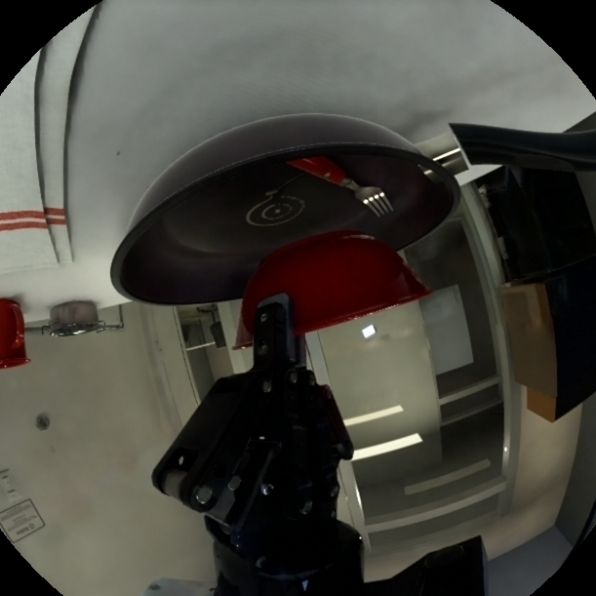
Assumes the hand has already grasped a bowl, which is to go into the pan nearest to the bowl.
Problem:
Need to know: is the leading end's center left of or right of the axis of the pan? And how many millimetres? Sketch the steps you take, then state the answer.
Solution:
Leading end at [313, 254], pan at [293, 261]
Gap along the axis ≈ 6.5 mm
Pushed straight in, it lands at [311, 247]
Its miss has a component of 21.7 px right
Scale that way ≈ 1.14 px/mm
Offset = 21.7 / 1.14 = 19.0 mm
=> right, 19.0 mm

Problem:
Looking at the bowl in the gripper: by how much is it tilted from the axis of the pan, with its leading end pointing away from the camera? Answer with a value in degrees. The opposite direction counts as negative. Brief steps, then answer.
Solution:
If it were straight, the bowl would be seen about 75° from end-on
It's seen about 75° from end-on
Its tail end leans 75 - 75 = 0°
=> 0

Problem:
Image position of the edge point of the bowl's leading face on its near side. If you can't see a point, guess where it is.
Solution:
[312, 235]

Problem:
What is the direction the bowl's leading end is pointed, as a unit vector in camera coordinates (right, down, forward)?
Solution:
[-0.27, -0.96, 0.06]
